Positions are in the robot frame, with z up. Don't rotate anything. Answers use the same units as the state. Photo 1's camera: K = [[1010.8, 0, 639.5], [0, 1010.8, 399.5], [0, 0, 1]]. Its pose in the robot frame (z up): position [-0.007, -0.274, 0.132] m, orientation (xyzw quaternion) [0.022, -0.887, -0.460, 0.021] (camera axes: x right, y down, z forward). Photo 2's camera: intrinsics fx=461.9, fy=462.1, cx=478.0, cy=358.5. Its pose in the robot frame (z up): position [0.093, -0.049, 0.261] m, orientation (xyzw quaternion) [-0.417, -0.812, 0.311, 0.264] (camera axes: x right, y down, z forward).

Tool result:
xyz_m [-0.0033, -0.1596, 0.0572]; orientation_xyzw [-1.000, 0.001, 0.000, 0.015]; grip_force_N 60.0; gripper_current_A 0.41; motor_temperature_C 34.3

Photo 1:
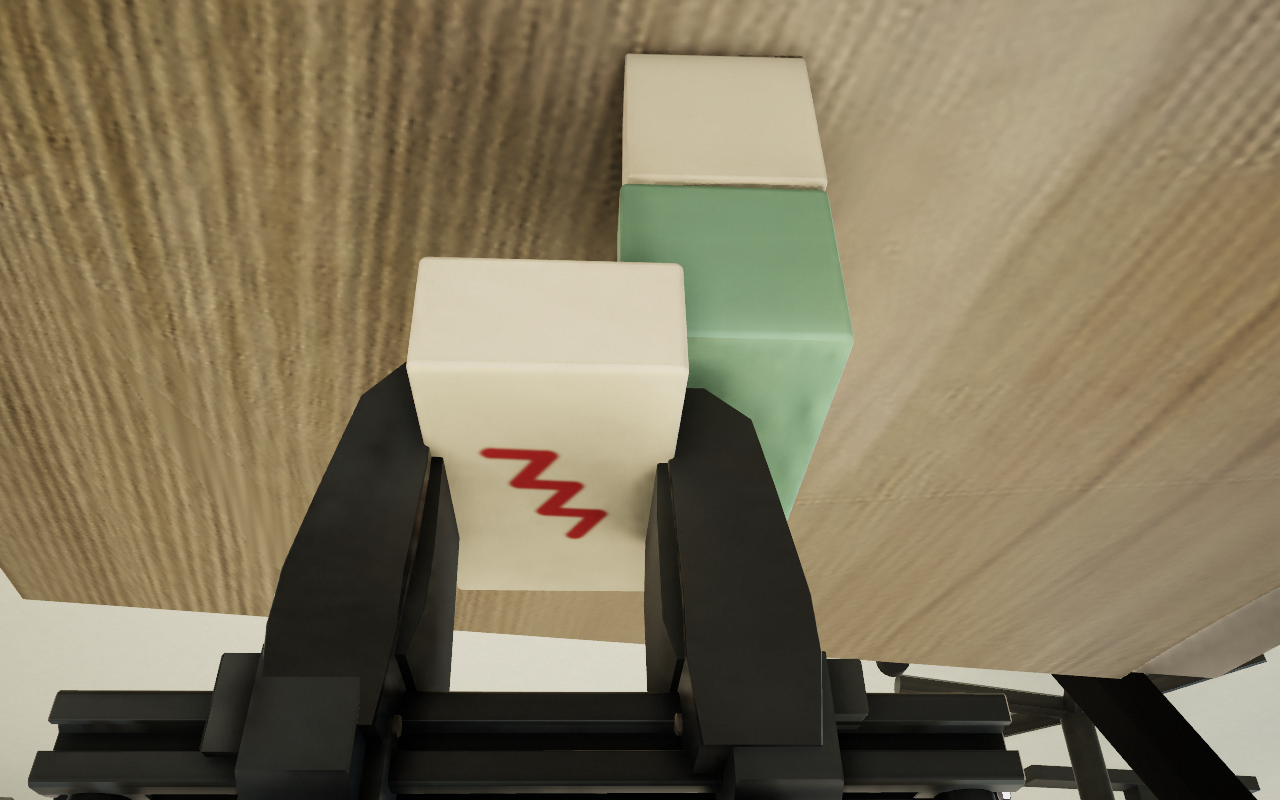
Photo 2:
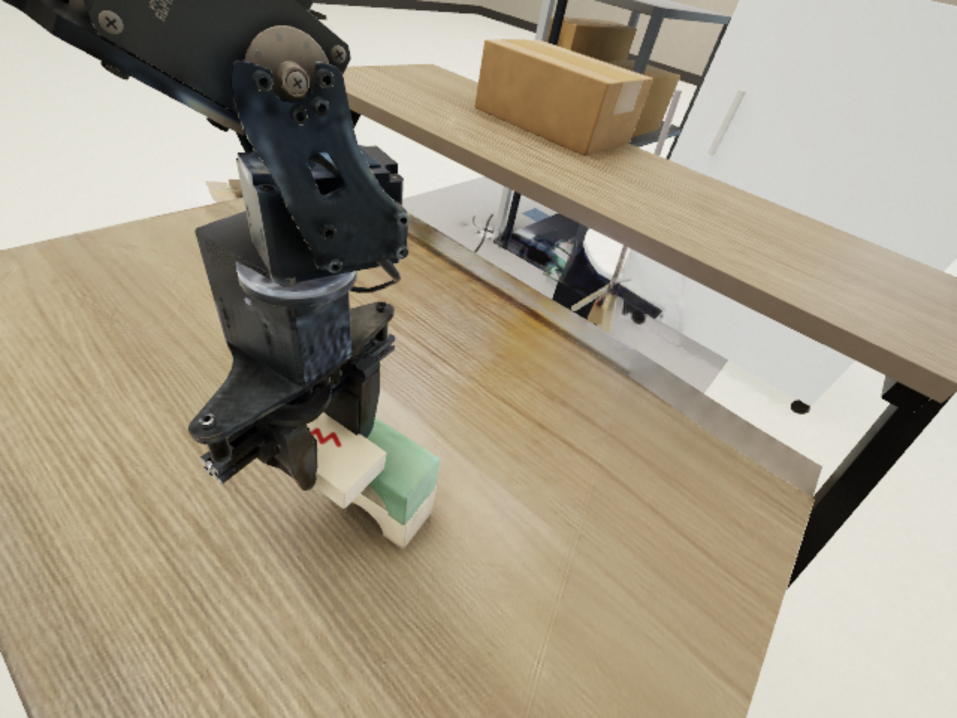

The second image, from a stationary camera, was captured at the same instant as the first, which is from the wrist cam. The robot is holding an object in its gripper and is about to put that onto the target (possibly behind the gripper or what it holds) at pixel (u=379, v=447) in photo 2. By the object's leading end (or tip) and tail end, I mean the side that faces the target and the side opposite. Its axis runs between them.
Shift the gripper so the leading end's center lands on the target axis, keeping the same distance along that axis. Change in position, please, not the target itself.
[-0.0235, 0.0187, 0.0000]
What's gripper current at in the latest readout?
0.41 A
